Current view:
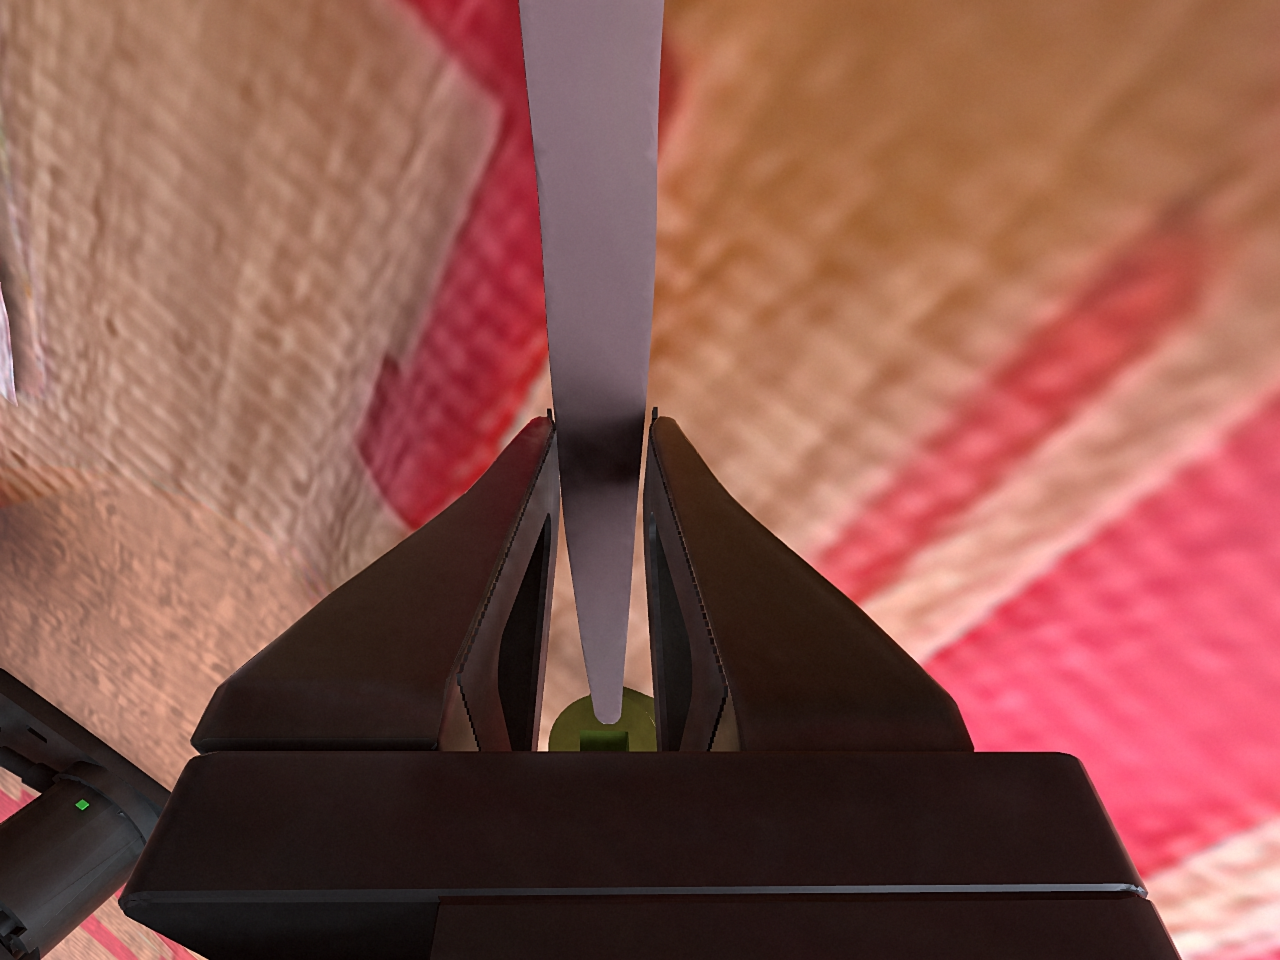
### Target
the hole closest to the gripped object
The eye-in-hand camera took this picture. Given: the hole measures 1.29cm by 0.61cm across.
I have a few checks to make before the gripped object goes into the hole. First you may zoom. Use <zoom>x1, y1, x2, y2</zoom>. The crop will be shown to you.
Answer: <zoom>530, 620, 690, 780</zoom>
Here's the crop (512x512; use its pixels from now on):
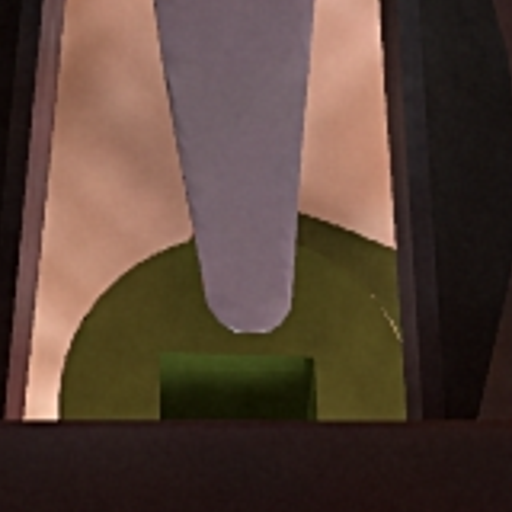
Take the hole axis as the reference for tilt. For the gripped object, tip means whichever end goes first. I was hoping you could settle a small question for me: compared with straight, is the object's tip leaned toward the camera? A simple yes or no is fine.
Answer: Yes
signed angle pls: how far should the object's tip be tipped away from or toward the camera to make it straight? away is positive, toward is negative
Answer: +8°
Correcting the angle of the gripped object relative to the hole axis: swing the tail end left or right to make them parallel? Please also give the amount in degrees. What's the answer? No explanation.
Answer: 4° right
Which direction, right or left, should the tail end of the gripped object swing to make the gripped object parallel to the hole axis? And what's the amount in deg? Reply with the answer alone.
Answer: 4° right
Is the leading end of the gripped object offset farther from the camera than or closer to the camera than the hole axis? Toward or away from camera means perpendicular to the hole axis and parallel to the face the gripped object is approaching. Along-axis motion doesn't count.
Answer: Farther
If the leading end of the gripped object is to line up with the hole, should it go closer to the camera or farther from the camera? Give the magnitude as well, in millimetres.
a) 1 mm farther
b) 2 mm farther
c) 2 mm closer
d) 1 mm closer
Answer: c
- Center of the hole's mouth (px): (237, 390)
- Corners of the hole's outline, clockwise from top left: (159, 352), (318, 357), (318, 429), (154, 424)
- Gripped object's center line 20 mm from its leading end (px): (247, 156)
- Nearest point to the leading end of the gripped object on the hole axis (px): (241, 352)
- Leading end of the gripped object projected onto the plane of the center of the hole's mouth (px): (245, 369)
